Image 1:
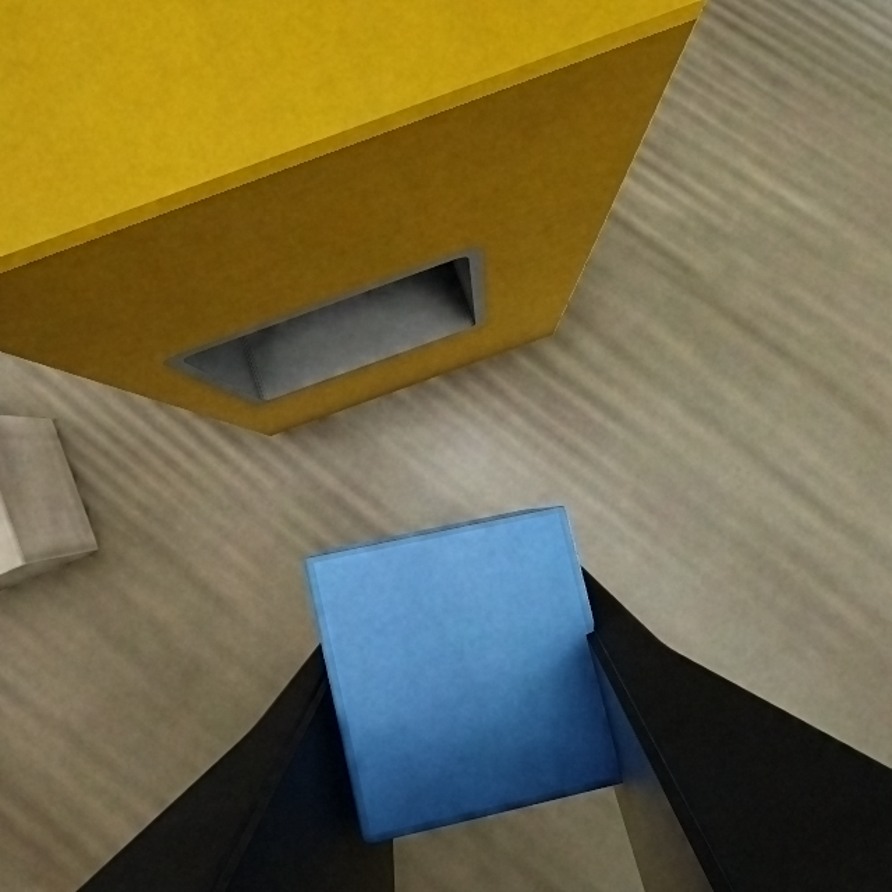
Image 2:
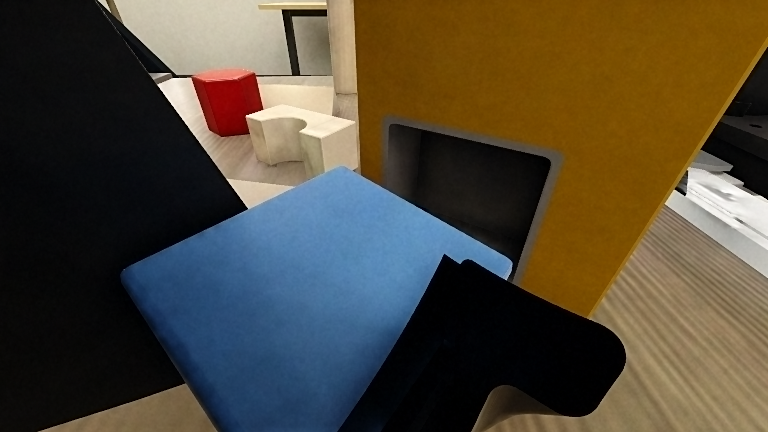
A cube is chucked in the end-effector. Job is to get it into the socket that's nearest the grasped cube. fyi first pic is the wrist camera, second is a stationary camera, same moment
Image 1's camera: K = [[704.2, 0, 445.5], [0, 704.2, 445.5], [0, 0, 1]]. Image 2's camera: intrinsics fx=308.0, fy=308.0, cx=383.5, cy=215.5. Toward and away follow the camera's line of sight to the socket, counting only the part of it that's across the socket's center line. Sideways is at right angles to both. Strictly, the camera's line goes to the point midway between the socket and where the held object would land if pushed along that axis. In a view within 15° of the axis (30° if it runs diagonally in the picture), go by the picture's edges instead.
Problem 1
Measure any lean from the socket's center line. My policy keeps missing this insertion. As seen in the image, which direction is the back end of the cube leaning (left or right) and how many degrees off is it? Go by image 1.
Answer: Left, 8.2 degrees
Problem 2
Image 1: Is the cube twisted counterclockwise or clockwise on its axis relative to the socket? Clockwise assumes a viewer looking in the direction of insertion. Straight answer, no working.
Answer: Clockwise
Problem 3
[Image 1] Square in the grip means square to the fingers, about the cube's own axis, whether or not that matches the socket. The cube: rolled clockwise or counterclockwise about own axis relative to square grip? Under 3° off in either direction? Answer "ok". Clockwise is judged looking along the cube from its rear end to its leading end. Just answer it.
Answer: Clockwise
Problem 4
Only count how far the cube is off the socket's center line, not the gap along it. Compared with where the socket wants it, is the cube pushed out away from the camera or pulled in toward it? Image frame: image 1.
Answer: Pulled in
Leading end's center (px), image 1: (433, 529)
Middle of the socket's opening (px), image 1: (351, 339)
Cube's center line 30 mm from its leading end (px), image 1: (480, 768)
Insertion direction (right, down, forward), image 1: [-0.33, -0.94, 0.09]
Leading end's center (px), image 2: (402, 271)
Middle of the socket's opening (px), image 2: (451, 205)
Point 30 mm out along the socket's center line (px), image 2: (384, 289)
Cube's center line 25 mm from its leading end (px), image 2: (268, 391)
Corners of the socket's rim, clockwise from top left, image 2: (387, 121), (557, 159), (510, 284), (386, 234)
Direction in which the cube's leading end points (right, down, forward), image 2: [0.65, -0.44, 0.62]
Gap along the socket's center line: 27.9 mm
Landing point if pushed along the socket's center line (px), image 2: (462, 195)
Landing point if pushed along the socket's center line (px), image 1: (362, 327)
